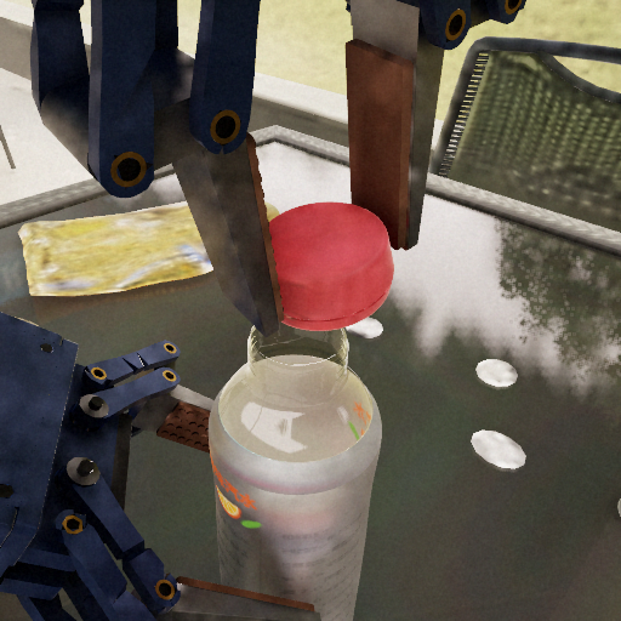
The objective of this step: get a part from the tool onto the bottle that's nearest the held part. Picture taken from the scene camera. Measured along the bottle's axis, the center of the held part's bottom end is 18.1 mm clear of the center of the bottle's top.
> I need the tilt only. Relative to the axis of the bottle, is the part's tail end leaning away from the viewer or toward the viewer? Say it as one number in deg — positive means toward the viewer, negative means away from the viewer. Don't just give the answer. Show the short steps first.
If it were straight, the part would be seen about 58° from end-on
It's seen about 49° from end-on
Its tail end leans 58 - 49 = 9° toward the viewer, so its lower end points away from the viewer
So: 9

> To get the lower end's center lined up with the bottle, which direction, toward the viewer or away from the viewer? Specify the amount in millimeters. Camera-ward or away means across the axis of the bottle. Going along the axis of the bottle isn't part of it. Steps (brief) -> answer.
Lower end at [326, 287], bottle at [298, 334]
Gap along the axis ≈ 18.1 mm
Pushed straight on, it lands at [322, 337]
Its miss has a component of 1.4 px toward the viewer
Scale that way ≈ 1.95 px/mm
Offset = 1.4 / 1.95 = 0.7 mm
So: away, 0.7 mm

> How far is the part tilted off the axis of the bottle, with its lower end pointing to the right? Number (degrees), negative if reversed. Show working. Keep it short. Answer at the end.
Lower end at [326, 287]
10 mm back along its center line: [322, 260]
If it were straight, that would be at [328, 257]
The difference has a component of 5.7 px to the left
At about 3.58 px/mm, that's 5.7 / 3.58 = 1.6 mm
Its tail end leans asin(1.6 / 10) = 9° that way, so its lower end points to the right
So: 9

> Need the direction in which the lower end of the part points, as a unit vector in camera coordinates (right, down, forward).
[0.12, 0.72, 0.68]

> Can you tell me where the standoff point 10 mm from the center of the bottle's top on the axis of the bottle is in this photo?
[299, 308]
